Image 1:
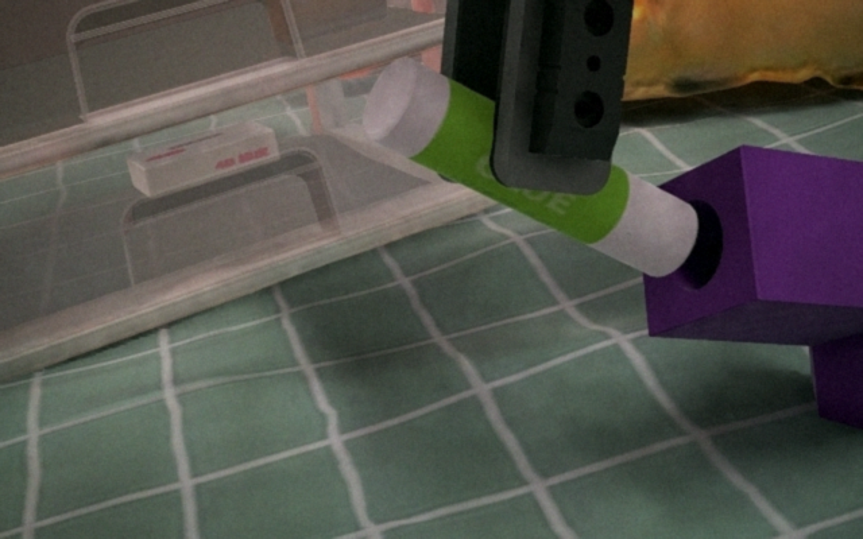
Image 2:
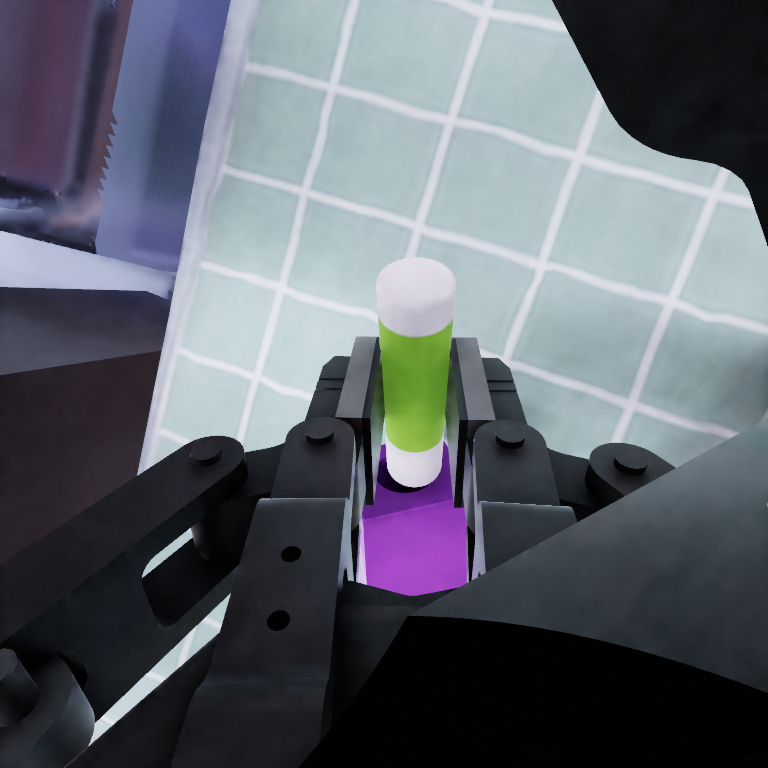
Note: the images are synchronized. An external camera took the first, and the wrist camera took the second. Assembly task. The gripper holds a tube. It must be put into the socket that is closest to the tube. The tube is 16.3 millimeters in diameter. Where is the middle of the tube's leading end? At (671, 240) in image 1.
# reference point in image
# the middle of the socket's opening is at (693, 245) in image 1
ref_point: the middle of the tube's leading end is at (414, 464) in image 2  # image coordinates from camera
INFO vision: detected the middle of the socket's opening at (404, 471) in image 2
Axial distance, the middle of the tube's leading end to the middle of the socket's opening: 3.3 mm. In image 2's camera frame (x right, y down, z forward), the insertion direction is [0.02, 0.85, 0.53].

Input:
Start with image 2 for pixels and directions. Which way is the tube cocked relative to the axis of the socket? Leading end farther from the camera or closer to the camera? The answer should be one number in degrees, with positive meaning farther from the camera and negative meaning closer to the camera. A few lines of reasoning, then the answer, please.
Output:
If it were straight, the tube would be seen about 50° from end-on
It's seen about 32° from end-on
Its tail end leans 50 - 32 = 18° closer to the camera, so its leading end points farther from the camera
So: 18
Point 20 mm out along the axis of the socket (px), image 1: (611, 236)
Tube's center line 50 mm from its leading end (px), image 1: (473, 141)
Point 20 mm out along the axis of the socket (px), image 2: (404, 418)
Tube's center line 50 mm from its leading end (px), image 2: (415, 347)
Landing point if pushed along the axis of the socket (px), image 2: (414, 472)
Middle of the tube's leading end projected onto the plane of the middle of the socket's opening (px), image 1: (684, 241)
